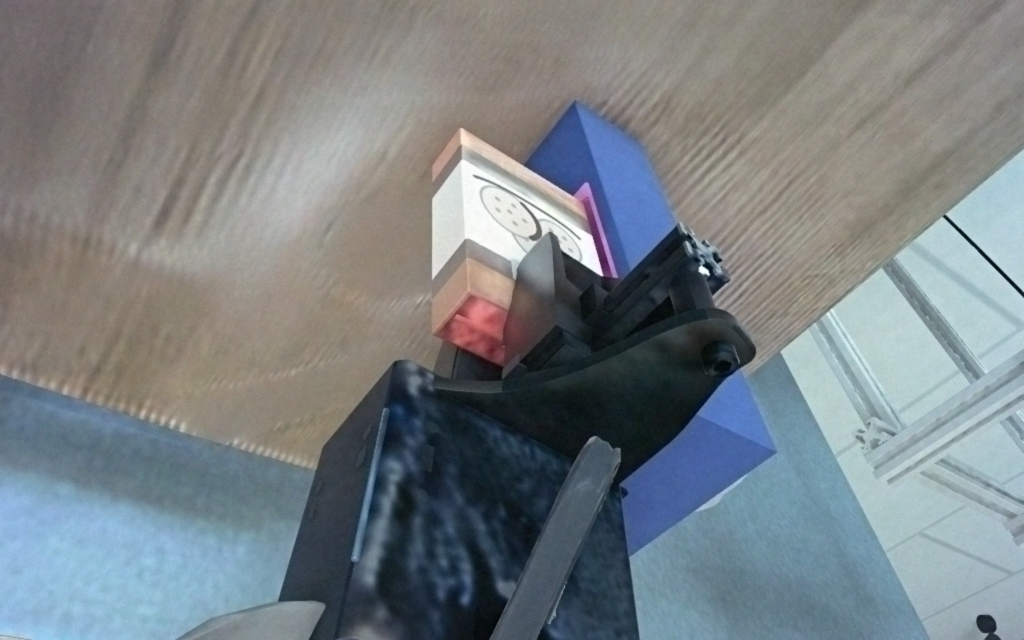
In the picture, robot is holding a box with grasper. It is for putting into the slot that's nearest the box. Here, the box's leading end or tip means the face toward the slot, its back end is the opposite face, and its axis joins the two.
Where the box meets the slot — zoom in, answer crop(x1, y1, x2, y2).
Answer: crop(360, 140, 750, 530)
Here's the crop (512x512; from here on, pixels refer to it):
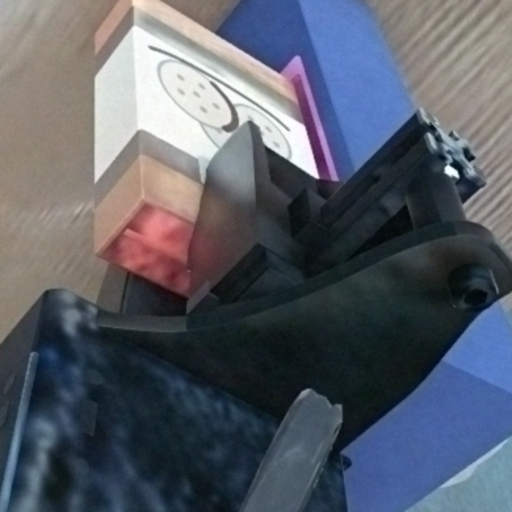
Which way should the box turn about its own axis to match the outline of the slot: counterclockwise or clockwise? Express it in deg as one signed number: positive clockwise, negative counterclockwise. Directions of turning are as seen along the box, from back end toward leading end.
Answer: 0
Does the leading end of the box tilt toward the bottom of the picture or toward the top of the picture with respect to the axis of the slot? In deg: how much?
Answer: 1 deg down
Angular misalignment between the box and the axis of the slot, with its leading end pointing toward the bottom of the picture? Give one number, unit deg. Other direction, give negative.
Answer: 1
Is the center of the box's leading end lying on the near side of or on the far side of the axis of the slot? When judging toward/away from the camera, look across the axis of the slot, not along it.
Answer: near side
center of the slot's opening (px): (300, 202)
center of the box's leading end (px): (297, 199)
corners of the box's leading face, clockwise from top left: (293, 79), (356, 303), (301, 352), (253, 124)
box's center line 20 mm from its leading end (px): (223, 159)
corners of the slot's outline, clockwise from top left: (299, 70), (370, 306), (301, 368), (250, 126)
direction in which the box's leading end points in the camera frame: [0.80, 0.40, 0.44]
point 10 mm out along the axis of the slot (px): (264, 183)
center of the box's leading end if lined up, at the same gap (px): (292, 197)
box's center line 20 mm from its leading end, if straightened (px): (222, 161)
